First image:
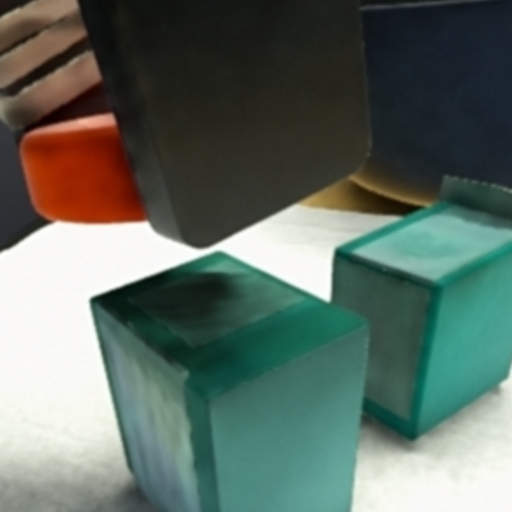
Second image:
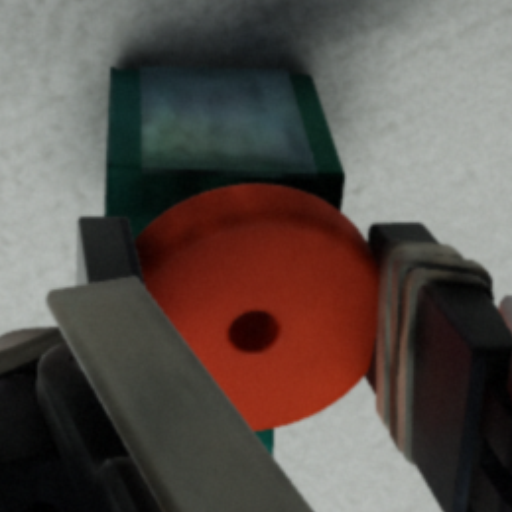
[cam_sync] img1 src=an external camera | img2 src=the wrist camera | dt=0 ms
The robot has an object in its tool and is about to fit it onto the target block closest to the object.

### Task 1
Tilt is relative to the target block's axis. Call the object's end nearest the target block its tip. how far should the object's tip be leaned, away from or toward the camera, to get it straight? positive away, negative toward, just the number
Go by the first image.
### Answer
+7.5°

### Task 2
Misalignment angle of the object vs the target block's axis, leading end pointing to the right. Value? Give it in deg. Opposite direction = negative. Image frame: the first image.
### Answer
0.8
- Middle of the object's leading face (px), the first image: (179, 191)
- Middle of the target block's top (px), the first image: (213, 302)
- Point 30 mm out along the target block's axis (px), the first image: (191, 60)
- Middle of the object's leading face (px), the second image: (241, 290)
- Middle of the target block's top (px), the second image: (220, 246)
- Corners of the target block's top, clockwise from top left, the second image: (108, 165), (346, 173), (328, 324), (104, 313)
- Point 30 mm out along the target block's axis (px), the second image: (234, 366)
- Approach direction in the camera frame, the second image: [0.11, -0.41, 0.91]
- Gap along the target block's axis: 16.1 mm
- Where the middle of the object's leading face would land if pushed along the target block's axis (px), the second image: (232, 232)
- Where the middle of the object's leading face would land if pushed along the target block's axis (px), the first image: (191, 304)

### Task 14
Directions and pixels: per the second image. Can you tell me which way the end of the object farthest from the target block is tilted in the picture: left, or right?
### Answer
Right

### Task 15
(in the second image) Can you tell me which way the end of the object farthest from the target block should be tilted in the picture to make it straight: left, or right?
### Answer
Left
